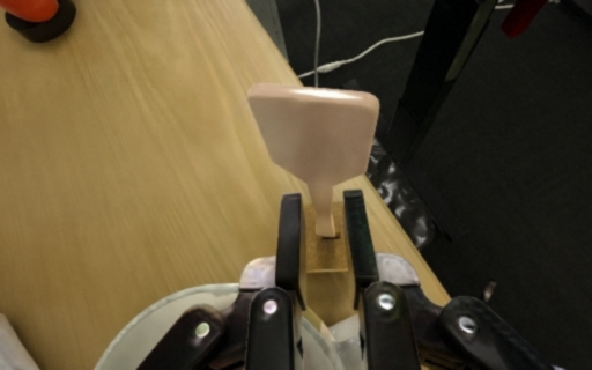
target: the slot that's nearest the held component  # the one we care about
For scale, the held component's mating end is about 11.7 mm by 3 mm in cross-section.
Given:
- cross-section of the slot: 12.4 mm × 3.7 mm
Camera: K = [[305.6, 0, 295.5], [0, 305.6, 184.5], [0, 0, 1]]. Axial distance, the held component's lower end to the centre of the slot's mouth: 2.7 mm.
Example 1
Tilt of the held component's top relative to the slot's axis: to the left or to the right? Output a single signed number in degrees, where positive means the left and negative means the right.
-1.1

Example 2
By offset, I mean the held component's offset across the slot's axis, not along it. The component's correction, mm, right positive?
2.8 mm

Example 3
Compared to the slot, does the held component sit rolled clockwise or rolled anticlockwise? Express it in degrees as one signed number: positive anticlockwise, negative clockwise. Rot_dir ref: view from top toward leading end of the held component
-11.9

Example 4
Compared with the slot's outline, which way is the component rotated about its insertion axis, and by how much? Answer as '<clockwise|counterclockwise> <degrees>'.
clockwise 11.9
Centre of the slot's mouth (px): (330, 236)
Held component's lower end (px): (325, 234)
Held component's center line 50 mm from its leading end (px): (324, 217)
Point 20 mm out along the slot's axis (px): (329, 230)
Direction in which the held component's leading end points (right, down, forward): [0.11, 0.30, 0.95]
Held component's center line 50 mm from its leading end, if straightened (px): (321, 217)
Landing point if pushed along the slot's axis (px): (325, 234)
